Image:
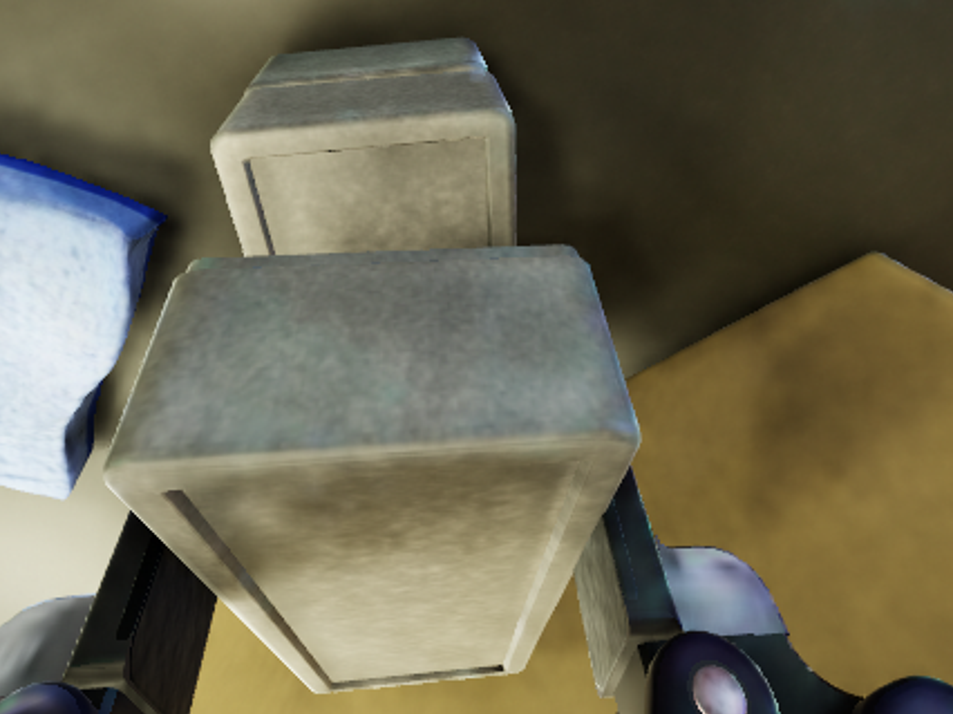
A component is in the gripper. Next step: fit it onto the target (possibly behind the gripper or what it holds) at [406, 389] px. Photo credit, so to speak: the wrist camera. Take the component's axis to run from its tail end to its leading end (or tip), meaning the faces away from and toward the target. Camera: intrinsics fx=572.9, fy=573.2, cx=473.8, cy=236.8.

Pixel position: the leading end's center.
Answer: (408, 460)

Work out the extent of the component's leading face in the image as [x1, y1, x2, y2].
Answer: [184, 238, 579, 566]

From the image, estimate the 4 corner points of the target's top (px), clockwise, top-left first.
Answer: (200, 132), (516, 103), (523, 536), (338, 561)

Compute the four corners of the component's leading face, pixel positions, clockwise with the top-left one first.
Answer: (184, 252), (579, 238), (507, 551), (326, 566)

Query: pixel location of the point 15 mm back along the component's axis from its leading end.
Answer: (408, 538)

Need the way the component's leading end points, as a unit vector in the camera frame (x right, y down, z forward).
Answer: [-0.09, -0.70, 0.71]

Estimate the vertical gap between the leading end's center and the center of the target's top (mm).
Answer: 16.2

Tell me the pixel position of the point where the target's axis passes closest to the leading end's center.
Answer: (406, 448)

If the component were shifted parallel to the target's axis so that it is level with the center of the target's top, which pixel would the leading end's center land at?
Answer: (407, 401)

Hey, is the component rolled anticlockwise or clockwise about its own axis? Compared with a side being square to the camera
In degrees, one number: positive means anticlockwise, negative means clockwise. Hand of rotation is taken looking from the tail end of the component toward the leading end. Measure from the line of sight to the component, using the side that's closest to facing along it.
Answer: 2.4

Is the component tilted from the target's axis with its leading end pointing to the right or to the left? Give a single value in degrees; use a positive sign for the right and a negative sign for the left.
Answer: 0.6

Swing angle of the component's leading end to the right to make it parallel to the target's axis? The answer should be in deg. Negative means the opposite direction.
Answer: -0.6

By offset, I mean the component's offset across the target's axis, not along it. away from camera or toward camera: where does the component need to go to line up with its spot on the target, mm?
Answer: toward camera, 3.8 mm

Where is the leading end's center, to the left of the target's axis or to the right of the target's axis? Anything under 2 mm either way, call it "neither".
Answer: neither

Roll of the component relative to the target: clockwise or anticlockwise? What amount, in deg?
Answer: 3.9° clockwise

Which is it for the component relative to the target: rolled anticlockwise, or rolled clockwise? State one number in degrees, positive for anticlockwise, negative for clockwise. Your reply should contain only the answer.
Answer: -3.9

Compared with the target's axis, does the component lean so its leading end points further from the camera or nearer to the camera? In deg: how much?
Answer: 13.1° nearer

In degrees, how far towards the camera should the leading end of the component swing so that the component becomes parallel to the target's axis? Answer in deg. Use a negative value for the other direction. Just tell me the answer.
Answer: -13.1
